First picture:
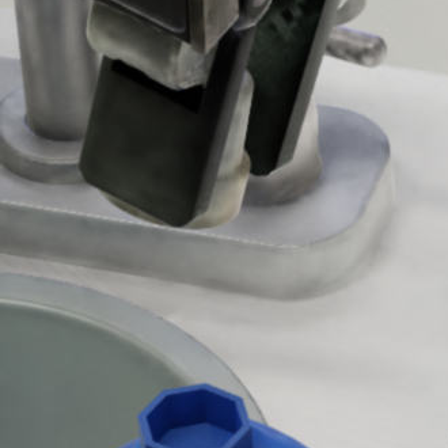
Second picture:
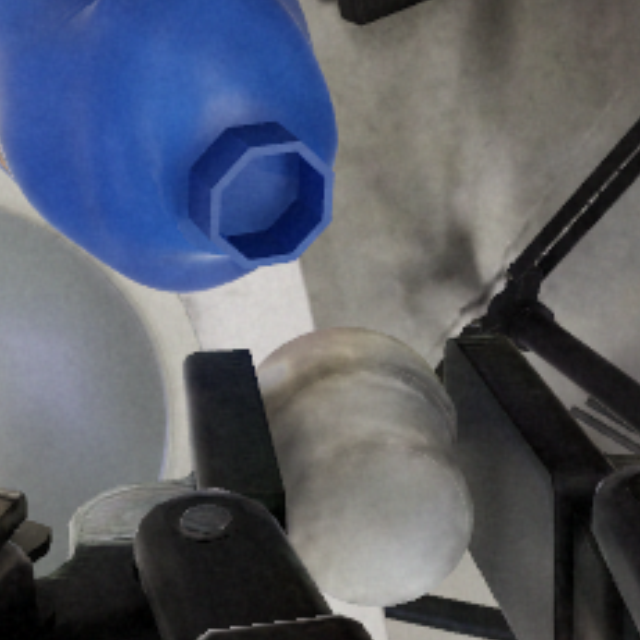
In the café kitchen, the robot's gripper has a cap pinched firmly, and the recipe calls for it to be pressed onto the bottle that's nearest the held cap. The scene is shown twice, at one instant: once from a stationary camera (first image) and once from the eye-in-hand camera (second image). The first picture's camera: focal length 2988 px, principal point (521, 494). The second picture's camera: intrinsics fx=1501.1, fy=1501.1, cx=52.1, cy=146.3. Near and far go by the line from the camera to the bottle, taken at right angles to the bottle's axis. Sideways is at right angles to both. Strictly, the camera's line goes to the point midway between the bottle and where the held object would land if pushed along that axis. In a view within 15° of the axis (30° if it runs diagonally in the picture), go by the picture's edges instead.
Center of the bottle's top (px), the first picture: (193, 420)
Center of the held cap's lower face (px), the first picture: (166, 193)
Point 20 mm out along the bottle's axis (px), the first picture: (186, 332)
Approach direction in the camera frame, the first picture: [-0.01, 0.72, 0.69]
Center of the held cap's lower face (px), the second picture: (339, 424)
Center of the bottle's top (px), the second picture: (273, 206)
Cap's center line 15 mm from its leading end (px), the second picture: (363, 485)
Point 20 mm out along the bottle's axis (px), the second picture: (340, 270)
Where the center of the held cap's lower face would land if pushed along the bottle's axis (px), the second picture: (206, 273)
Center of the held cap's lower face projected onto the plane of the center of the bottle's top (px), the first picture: (182, 371)
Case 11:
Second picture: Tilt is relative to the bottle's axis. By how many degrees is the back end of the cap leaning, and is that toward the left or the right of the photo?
8°, toward the left.
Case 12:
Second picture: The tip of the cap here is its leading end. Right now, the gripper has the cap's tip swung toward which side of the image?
Right
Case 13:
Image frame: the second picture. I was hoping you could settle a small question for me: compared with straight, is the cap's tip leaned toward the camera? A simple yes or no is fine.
No
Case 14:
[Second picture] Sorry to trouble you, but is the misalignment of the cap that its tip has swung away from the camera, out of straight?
Yes
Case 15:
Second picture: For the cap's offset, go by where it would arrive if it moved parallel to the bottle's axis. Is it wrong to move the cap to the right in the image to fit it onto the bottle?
No
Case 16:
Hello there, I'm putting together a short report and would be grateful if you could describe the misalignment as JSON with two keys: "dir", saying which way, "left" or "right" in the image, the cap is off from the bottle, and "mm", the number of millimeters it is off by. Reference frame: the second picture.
{"dir": "left", "mm": 13.1}
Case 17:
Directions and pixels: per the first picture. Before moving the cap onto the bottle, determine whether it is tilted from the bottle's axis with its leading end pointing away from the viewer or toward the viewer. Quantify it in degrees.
10° toward
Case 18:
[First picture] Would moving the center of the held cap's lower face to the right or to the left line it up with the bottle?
Right
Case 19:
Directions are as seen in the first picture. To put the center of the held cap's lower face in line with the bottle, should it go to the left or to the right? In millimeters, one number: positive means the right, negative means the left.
1.2
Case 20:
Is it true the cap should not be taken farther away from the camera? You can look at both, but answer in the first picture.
Yes
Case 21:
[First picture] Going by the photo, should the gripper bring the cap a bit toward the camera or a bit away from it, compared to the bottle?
A bit toward the camera, 13.0 mm.
